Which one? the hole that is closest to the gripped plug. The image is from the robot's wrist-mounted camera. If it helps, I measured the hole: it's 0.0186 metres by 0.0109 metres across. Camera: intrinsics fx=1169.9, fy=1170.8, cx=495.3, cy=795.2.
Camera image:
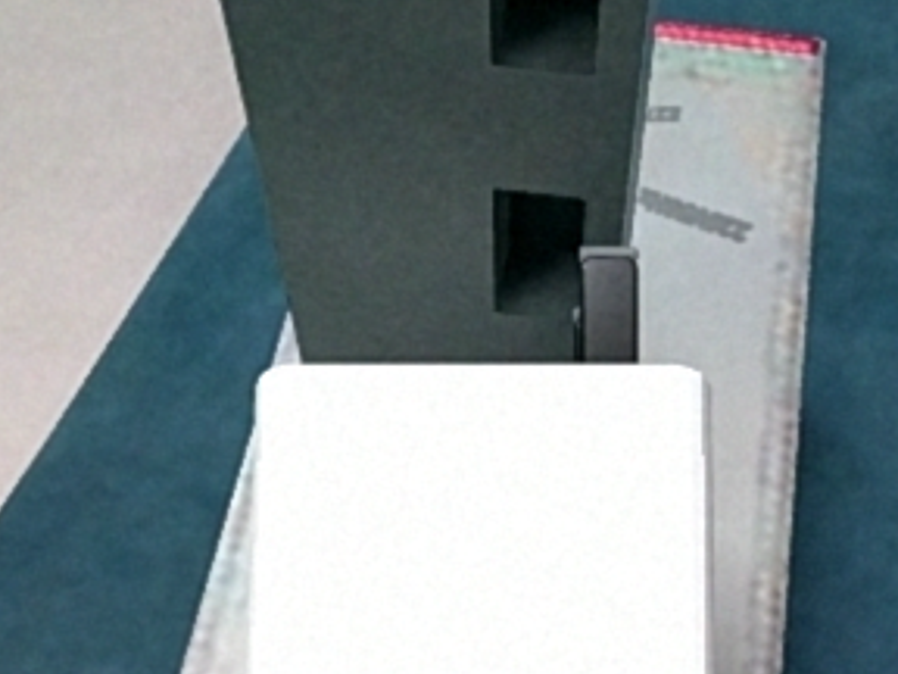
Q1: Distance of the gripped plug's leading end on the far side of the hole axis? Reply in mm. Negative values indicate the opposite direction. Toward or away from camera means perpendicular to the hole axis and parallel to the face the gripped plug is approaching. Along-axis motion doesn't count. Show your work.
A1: Leading end at [604, 279], hole at [537, 259]
Gap along the axis ≈ 3.3 mm
Pushed straight in, it lands at [608, 259]
Its miss has a component of 14.3 px nearer to the camera
Scale that way ≈ 6.68 px/mm
Offset = 14.3 / 6.68 = 2.1 mm
=> -2.1
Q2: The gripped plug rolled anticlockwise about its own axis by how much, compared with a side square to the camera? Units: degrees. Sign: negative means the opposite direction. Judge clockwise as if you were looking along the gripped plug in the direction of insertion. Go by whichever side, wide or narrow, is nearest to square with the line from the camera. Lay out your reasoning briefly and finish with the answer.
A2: Across its leading end, its midline runs from [577, 279] to [632, 279]
Square to the camera, that would run from [577, 281] to [632, 278]
So it's rolled about 4° clockwise
=> -4
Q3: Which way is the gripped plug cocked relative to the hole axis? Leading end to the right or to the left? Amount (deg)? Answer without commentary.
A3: 10° left
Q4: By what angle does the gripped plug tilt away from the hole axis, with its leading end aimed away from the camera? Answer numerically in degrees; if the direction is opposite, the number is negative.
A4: -15
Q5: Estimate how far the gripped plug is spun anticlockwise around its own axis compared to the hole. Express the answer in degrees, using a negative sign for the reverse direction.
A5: -1
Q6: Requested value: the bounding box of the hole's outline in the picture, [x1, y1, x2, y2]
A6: [492, 187, 586, 322]
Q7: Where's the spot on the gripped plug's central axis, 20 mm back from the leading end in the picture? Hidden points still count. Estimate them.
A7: [604, 440]
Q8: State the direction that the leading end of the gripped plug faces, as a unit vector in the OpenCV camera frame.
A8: [0.01, -0.99, 0.12]
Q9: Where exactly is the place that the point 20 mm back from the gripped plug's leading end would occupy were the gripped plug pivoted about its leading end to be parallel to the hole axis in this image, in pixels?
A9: [581, 411]
